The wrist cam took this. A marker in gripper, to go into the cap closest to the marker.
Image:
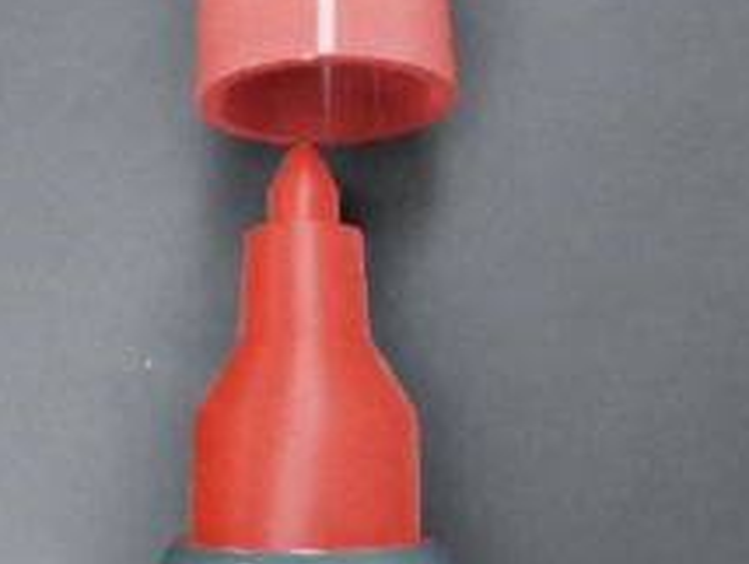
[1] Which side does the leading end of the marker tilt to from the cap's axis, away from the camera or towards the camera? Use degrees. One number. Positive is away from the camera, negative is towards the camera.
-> 0.1
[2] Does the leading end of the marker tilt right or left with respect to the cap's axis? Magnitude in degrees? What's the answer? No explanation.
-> 0.8° right
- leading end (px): (302, 143)
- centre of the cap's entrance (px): (326, 106)
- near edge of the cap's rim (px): (326, 64)
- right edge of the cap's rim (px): (436, 102)
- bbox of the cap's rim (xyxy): [216, 65, 436, 140]
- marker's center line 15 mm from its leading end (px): (304, 365)
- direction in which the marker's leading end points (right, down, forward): [0.00, -0.93, 0.38]
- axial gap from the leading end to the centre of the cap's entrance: 2.7 mm
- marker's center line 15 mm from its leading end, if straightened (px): (307, 365)
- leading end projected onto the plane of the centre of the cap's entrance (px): (301, 105)
